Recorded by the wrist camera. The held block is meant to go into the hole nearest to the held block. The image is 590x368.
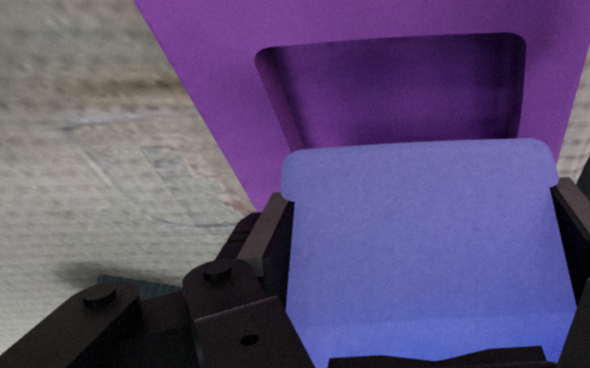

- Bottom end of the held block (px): (419, 200)
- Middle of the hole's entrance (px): (400, 118)
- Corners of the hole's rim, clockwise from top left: (247, 45), (534, 29), (511, 172), (303, 183)
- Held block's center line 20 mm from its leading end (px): (423, 264)
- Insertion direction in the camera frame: [-0.04, -0.79, 0.61]
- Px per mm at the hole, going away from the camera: 1.9

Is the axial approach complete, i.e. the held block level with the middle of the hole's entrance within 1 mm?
No
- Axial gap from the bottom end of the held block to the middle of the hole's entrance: 19.6 mm
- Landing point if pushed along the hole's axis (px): (417, 145)
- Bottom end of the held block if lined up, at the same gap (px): (401, 175)

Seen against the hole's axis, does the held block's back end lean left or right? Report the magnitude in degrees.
0.6° right

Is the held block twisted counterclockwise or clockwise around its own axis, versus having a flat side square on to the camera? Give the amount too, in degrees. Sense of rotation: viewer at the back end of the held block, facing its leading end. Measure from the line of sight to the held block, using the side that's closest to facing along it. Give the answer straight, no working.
0.9° clockwise

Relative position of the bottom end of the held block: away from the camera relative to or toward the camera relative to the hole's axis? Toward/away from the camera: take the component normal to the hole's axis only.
Away

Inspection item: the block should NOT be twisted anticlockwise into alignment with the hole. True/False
False

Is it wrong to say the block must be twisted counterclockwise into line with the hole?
No

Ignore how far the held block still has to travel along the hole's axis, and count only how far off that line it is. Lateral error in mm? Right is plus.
5.1 mm

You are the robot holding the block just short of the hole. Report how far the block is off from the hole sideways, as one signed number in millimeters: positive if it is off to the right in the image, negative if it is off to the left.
+5.1 mm
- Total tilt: 0.6°
